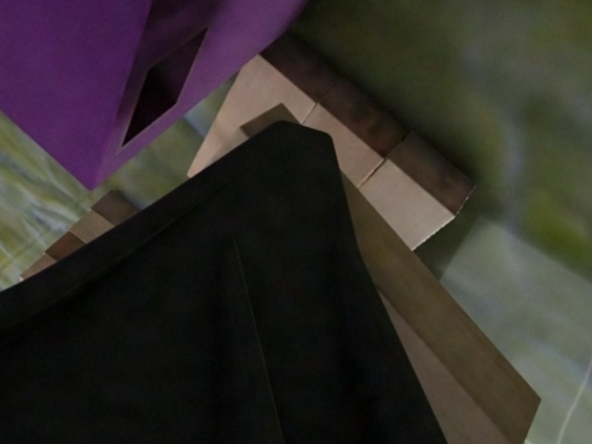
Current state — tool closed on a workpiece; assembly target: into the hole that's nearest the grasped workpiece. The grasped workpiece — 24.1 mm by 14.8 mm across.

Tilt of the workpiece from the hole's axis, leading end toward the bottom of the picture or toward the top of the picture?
up
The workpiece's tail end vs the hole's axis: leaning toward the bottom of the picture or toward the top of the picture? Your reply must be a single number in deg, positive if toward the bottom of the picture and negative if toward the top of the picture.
+8
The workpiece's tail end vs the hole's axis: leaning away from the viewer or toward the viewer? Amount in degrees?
1 degree toward
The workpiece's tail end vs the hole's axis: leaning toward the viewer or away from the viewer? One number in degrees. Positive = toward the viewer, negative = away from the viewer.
+1
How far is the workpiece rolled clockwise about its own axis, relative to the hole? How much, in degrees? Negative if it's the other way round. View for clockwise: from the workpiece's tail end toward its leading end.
+12
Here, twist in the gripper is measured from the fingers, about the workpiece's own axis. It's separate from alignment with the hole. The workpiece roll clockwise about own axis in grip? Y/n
yes
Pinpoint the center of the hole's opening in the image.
[163, 89]
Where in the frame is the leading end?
[230, 148]
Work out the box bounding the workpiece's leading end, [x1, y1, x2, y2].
[180, 101, 282, 194]
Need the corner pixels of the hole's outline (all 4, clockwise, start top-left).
[148, 70], [209, 25], [175, 104], [121, 147]
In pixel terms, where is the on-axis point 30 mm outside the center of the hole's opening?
[275, 186]
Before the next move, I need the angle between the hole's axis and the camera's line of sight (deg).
75
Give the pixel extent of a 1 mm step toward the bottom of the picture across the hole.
5.0
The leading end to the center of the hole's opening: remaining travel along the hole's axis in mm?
18.2 mm
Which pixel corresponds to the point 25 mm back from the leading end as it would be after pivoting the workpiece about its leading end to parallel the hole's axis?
[325, 231]
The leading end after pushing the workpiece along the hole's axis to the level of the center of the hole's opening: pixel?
[163, 89]
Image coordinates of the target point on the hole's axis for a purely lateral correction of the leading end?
[230, 147]
